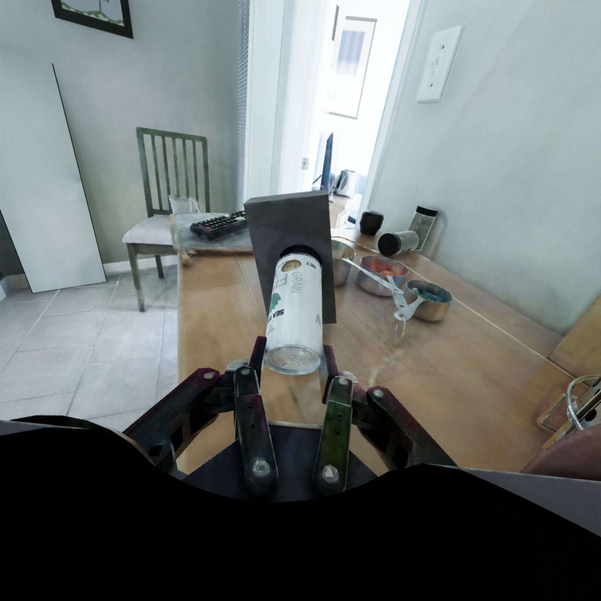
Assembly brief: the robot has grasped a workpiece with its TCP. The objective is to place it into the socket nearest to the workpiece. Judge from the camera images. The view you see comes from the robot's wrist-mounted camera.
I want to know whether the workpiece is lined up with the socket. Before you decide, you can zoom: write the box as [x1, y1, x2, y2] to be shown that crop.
[190, 220, 360, 390]
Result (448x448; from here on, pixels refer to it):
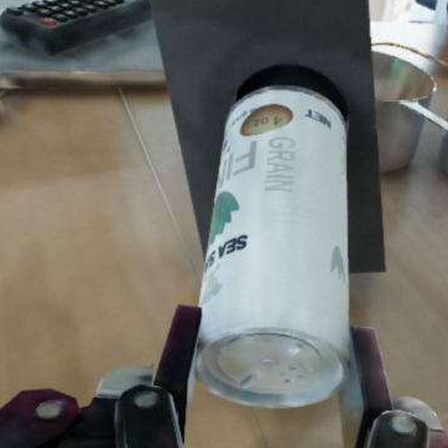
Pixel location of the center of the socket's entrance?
(289, 121)
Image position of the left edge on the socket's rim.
(230, 109)
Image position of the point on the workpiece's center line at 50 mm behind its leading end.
(278, 247)
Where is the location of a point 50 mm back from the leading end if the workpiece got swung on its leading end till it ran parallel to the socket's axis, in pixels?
(270, 206)
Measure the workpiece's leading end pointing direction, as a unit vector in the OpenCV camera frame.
[0.04, -0.74, 0.67]
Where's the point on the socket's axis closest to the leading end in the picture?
(286, 134)
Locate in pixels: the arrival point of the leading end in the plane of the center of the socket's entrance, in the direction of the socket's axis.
(288, 120)
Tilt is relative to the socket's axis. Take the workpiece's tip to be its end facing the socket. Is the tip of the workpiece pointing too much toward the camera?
Yes
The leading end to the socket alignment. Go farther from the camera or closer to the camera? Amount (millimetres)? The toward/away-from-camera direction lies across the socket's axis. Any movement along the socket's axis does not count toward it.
farther, 0.6 mm
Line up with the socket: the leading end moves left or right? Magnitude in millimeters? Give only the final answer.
right, 0.3 mm
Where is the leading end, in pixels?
(285, 133)
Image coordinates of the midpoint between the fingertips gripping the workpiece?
(270, 343)
